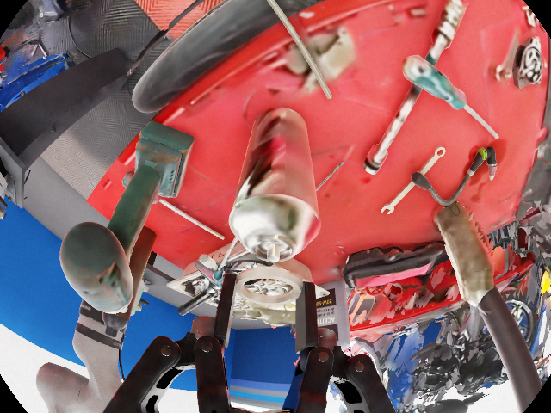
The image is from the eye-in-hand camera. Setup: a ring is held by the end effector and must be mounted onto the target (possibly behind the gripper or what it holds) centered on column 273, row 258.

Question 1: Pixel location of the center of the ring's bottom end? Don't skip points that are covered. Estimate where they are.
(268, 284)
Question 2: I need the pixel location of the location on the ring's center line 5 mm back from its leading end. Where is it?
(268, 291)
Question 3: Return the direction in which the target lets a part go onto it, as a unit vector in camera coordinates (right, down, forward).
[0.04, -0.74, 0.68]
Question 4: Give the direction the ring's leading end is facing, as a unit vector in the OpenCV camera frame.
[0.05, -0.65, 0.76]
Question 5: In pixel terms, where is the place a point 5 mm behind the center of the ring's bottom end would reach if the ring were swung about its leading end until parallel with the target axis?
(268, 291)
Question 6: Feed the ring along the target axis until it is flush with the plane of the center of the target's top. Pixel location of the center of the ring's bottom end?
(270, 256)
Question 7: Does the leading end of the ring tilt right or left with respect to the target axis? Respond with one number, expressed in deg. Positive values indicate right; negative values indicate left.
+0.7
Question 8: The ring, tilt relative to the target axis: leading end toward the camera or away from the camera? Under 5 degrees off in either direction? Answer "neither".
away
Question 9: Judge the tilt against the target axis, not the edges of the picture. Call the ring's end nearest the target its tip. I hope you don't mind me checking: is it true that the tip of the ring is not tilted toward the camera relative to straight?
Yes
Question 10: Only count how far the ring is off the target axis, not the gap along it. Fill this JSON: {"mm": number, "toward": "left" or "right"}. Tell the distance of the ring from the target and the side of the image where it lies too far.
{"mm": 2, "toward": "left"}
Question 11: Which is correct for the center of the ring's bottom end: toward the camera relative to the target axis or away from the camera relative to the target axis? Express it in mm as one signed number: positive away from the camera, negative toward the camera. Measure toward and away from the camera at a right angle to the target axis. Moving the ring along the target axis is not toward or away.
-2
